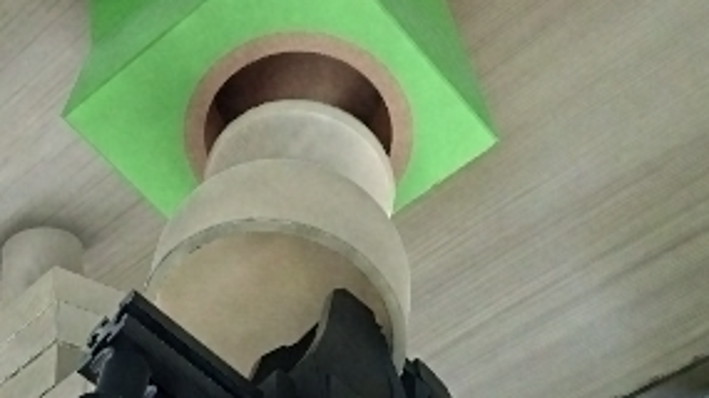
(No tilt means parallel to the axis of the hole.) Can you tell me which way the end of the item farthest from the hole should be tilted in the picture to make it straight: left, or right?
Right
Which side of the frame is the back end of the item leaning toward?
Left
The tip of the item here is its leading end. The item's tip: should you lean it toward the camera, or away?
toward
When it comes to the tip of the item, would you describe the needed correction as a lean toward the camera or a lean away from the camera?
Toward
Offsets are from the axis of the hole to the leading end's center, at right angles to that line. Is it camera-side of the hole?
No.
